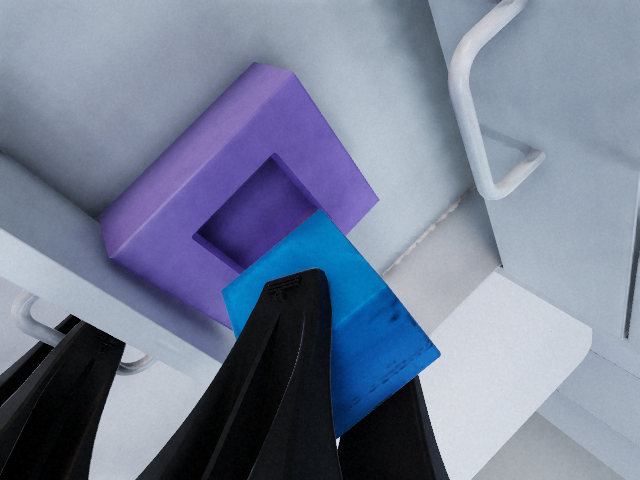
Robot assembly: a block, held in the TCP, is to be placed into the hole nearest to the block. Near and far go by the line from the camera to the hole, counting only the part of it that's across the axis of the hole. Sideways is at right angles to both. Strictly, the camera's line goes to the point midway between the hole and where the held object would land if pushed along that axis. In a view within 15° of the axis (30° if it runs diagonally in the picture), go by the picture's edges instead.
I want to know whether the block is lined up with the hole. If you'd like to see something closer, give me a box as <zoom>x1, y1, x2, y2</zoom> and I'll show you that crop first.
<zoom>60, 40, 440, 420</zoom>
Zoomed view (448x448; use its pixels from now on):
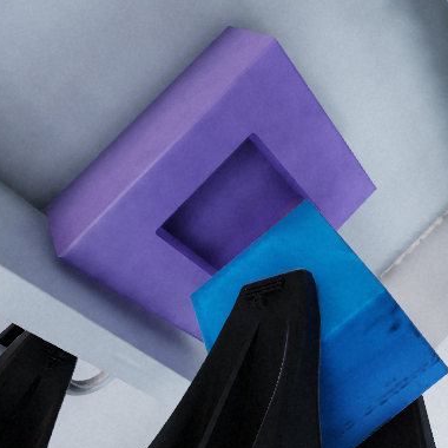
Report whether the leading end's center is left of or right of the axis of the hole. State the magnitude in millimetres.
6 mm left
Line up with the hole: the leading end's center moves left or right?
right
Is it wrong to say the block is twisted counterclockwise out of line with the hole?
Yes
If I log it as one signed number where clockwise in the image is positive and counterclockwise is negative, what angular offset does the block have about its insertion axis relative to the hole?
2°
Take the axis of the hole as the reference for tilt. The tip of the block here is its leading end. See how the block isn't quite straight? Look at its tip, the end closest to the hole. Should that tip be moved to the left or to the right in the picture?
Left
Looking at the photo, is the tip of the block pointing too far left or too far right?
It's pointing too far right.
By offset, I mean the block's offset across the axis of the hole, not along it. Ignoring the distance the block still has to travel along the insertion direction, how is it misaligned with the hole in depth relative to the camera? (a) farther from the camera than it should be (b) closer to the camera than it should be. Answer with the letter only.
a
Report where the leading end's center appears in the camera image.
[288, 285]
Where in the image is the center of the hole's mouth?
[246, 221]
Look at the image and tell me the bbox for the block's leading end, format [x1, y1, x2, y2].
[187, 196, 372, 358]
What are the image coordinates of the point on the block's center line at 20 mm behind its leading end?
[310, 323]
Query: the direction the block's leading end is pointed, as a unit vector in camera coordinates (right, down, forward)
[-0.38, -0.51, 0.77]
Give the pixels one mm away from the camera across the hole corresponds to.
2.1
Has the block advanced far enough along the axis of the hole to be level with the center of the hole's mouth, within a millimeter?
no
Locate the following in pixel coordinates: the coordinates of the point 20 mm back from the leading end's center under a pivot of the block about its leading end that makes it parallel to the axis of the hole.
[319, 318]
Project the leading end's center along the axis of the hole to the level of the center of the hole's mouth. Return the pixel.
[243, 239]
